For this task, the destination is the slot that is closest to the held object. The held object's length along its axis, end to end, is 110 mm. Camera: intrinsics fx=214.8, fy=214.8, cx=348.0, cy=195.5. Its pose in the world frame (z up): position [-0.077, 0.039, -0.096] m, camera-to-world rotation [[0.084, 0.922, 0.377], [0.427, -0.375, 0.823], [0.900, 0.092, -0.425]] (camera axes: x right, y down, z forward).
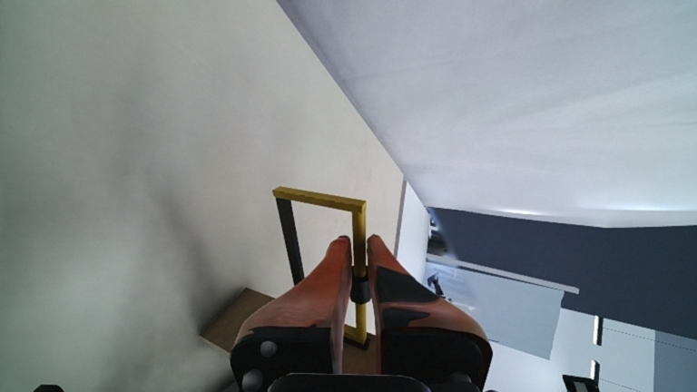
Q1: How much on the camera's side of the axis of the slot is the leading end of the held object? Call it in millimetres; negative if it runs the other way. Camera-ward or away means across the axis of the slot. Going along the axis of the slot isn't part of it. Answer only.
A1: -2.5

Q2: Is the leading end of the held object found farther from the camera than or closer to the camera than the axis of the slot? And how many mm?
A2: farther, 2.5 mm

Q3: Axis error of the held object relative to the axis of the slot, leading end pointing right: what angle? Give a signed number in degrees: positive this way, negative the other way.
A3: -4.7

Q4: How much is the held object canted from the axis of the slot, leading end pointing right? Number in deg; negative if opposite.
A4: -4.7

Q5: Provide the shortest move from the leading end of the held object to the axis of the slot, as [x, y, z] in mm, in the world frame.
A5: [0.1, -1.6, 1.9]

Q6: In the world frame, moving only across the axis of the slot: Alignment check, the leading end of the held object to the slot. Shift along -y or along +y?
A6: -y

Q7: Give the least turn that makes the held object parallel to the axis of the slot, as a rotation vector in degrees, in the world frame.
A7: [0, -4, 2]

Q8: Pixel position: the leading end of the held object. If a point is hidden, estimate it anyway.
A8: (330, 325)

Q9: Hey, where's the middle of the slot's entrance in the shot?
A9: (332, 330)

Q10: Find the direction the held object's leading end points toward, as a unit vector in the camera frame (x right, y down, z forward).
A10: [0.04, 0.89, 0.45]

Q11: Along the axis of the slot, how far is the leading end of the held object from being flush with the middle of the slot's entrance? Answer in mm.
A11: 2.5 mm

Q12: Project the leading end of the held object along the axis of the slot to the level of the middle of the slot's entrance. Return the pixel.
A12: (331, 327)
